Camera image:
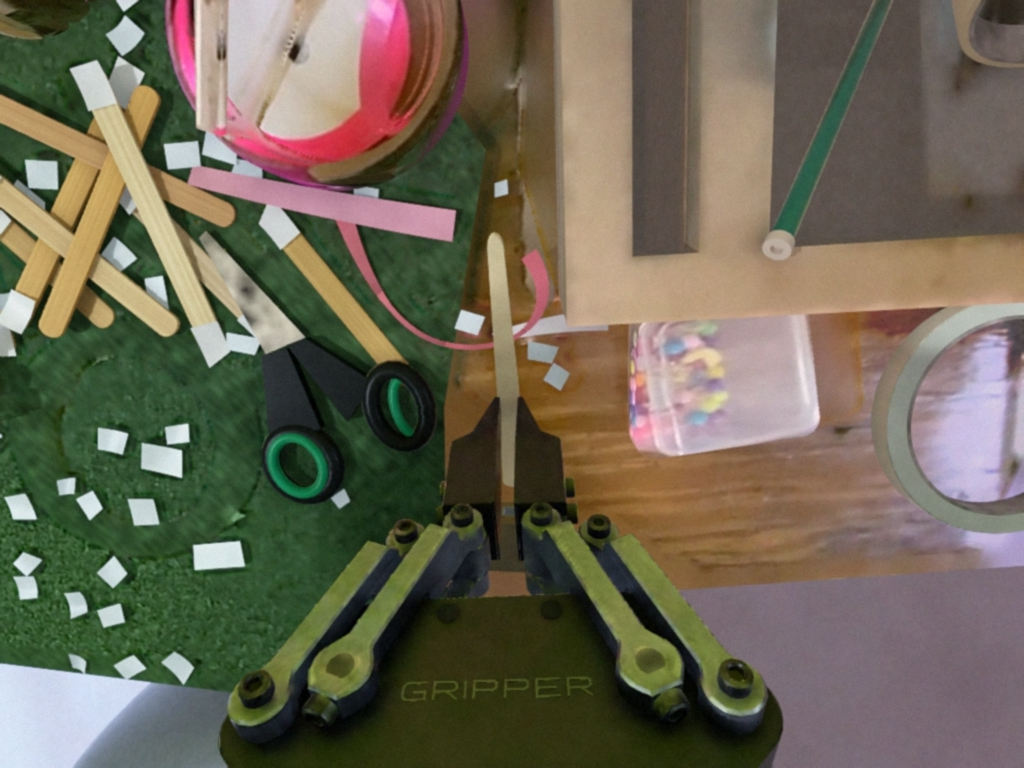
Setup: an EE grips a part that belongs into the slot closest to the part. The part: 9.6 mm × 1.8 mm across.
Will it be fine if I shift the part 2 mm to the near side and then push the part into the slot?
No. Swing the part's rear end 5° to the far side, pivoting on its leading end. Turn it 6° clockwise, as seen from its rear end. Then make that move, and slide it straight in.

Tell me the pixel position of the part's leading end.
(516, 485)

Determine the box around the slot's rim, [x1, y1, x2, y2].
[503, 507, 533, 515]

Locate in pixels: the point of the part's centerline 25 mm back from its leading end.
(512, 444)

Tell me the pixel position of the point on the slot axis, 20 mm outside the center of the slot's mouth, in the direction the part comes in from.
(515, 478)

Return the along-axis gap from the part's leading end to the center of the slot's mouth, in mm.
14

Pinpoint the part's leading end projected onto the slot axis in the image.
(516, 489)

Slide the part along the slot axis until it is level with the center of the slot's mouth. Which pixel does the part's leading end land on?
(518, 507)

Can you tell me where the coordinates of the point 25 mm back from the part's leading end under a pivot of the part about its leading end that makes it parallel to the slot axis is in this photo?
(512, 439)
